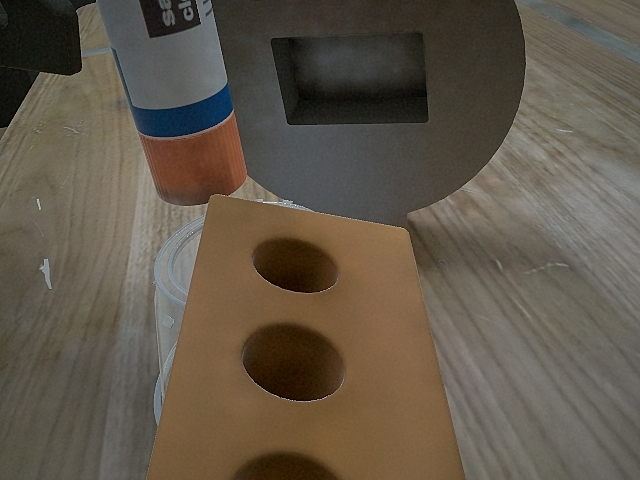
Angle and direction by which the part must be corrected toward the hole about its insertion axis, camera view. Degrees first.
19° counterclockwise

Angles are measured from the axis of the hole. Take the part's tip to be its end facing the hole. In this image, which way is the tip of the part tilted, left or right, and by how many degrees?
Left, 10 degrees

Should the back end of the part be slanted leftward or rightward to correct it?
It should be slanted leftward.

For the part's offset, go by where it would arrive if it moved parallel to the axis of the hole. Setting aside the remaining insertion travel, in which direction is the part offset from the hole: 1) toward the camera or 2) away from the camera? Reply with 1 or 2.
2
